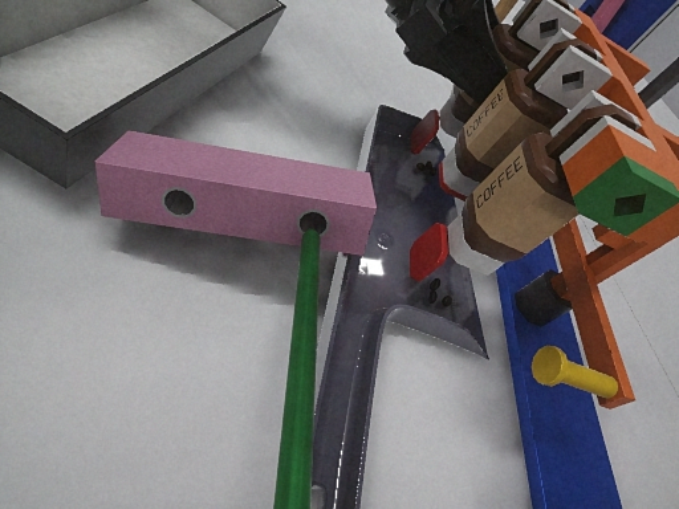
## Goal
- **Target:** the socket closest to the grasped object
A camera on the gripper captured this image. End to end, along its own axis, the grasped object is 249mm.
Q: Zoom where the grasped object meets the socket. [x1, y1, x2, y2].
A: [240, 160, 380, 300]
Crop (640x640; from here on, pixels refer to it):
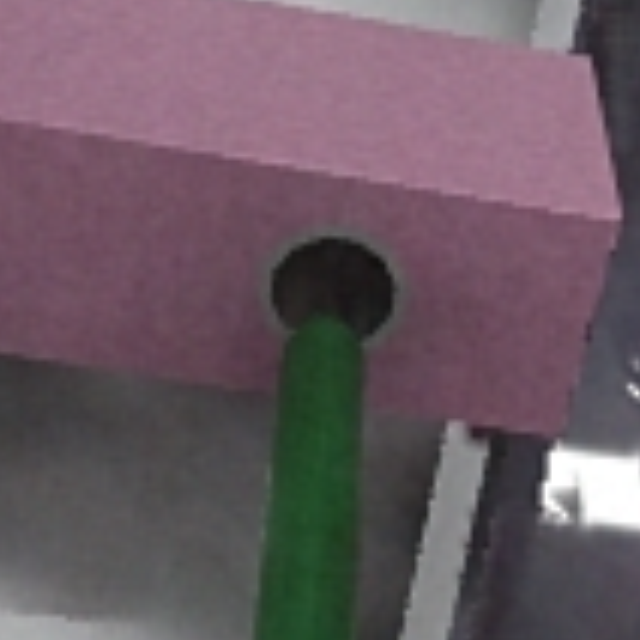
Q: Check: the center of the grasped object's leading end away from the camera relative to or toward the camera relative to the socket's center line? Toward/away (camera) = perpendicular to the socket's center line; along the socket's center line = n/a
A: away
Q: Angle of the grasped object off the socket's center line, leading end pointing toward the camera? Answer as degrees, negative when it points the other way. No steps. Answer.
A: -1
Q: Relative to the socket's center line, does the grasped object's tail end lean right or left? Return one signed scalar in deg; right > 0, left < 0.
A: -1
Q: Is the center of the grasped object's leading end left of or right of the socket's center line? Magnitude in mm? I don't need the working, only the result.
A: left, 0.6 mm
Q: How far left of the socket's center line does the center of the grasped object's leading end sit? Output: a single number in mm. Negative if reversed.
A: 0.6
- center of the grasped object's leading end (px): (326, 323)
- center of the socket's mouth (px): (332, 292)
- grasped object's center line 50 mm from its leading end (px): (306, 608)
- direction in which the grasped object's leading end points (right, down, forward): [-0.02, -0.55, 0.84]
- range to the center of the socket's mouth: 22.2 cm
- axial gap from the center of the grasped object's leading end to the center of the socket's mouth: 1.4 mm
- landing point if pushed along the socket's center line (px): (326, 316)
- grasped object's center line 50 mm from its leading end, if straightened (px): (312, 616)
